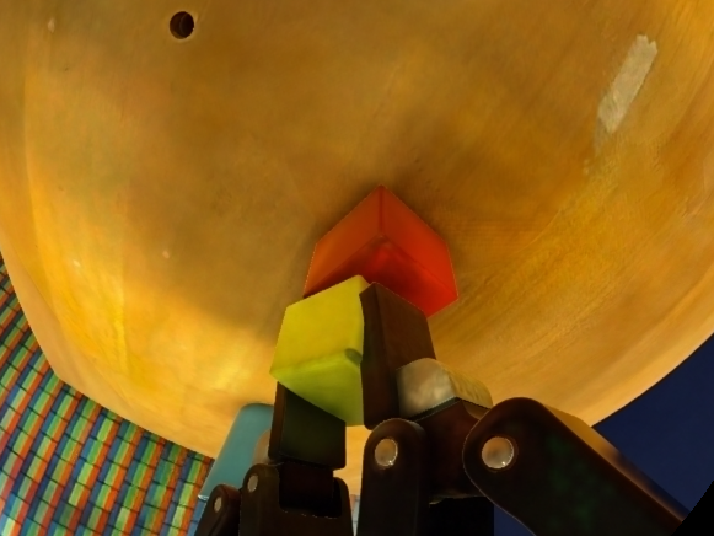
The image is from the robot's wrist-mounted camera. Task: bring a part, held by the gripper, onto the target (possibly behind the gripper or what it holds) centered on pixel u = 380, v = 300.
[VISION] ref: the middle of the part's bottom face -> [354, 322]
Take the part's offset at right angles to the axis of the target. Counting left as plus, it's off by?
8.0 mm

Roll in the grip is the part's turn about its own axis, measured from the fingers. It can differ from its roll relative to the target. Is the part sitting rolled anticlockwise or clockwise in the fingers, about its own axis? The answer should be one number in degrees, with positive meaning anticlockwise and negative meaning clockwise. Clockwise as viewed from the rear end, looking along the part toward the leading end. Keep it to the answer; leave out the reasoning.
-8

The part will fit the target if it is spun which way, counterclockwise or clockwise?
counterclockwise

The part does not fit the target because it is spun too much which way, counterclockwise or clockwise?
clockwise

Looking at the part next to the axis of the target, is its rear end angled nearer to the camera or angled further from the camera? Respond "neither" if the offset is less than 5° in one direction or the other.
neither

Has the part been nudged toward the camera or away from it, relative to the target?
Away from it

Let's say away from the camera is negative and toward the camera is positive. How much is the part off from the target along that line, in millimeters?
-5.6 mm

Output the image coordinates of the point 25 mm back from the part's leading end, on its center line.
[339, 389]

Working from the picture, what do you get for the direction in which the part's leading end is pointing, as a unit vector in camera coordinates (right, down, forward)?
[0.23, -0.49, 0.84]

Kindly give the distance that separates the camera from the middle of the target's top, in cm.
10.5 cm

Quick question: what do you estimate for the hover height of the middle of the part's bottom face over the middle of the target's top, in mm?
4.9 mm

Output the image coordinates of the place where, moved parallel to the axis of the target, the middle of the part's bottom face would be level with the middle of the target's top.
[355, 311]

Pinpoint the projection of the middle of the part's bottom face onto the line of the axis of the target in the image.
[380, 312]

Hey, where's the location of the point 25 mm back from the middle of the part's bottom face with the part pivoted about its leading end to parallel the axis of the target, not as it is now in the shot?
[347, 392]
